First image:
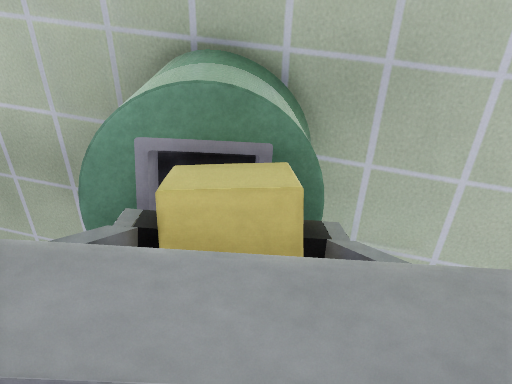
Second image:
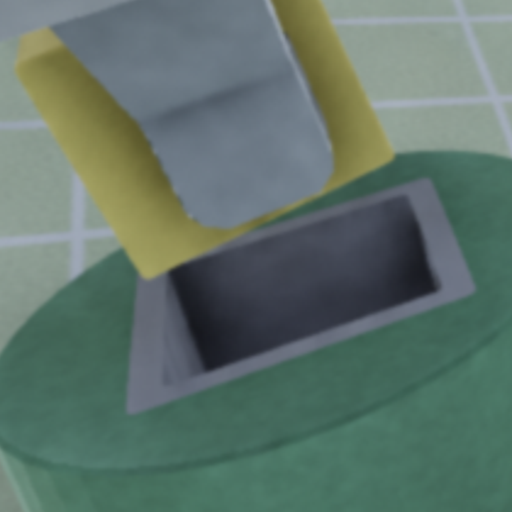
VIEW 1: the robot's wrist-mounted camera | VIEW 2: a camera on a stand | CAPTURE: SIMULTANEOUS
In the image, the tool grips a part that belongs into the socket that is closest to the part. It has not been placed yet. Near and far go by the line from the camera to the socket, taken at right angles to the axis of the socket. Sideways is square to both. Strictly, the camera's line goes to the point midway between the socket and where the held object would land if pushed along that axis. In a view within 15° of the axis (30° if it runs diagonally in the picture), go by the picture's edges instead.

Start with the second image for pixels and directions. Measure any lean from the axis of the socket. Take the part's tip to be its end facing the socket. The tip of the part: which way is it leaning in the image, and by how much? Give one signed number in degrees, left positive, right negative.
-8.8°
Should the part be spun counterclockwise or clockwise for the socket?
Clockwise
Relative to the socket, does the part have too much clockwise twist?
No.
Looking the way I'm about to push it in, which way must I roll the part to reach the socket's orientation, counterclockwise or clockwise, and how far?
Clockwise, 4.2°.
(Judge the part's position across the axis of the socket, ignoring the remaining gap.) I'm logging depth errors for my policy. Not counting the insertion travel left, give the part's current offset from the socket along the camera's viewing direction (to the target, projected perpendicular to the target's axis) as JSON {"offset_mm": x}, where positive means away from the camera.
{"offset_mm": 9.8}
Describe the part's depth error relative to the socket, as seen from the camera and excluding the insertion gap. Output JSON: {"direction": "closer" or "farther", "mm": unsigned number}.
{"direction": "farther", "mm": 9.8}
